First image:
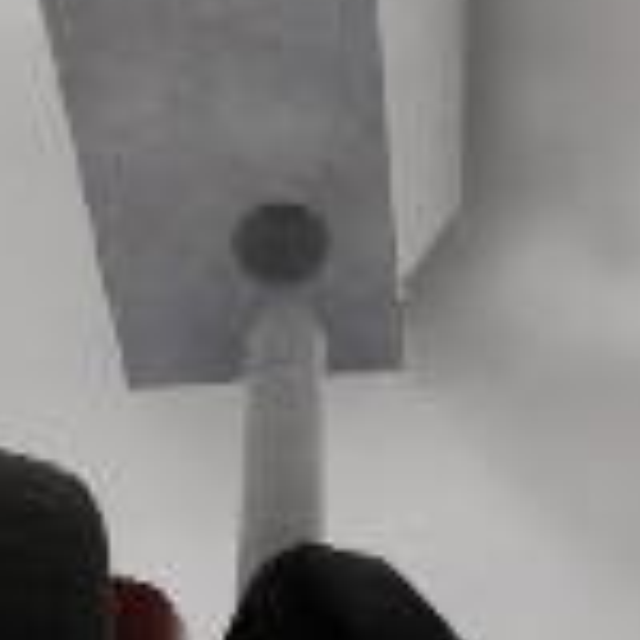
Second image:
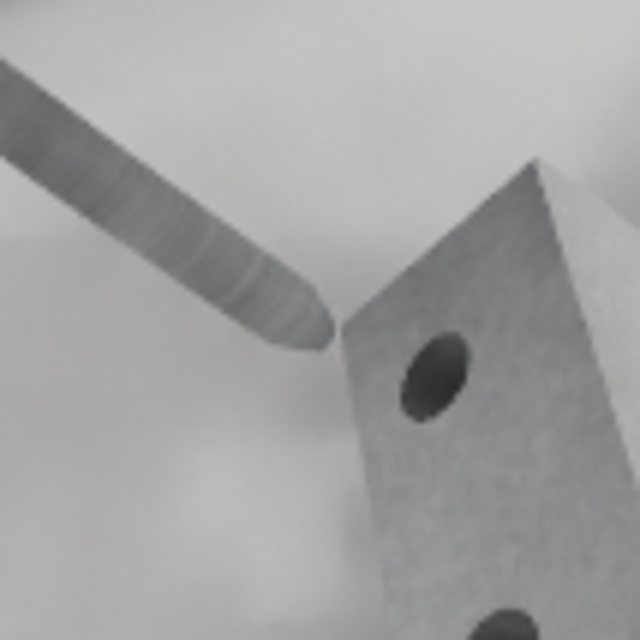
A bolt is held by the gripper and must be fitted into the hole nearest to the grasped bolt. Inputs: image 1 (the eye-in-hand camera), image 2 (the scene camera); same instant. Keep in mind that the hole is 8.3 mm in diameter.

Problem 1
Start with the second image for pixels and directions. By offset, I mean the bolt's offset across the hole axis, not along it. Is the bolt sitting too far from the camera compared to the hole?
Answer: No
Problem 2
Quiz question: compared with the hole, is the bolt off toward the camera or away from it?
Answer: Toward it
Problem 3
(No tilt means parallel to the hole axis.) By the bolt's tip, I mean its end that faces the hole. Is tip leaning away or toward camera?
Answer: toward
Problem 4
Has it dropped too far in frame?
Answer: Yes
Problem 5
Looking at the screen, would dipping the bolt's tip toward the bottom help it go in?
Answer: No
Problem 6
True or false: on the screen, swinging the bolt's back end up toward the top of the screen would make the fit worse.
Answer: True
